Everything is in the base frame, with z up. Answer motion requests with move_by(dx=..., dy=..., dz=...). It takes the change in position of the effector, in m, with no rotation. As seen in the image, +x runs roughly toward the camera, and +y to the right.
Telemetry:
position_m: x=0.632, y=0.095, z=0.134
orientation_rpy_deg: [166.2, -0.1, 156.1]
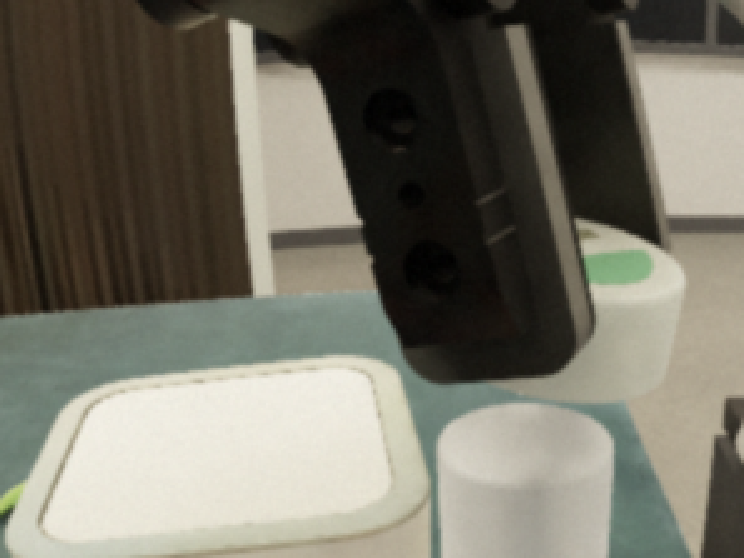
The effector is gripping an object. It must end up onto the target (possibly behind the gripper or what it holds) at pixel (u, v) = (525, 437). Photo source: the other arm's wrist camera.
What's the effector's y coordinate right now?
0.095 m
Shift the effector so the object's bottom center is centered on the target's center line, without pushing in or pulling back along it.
move_by(dx=0.002, dy=-0.003, dz=0.000)
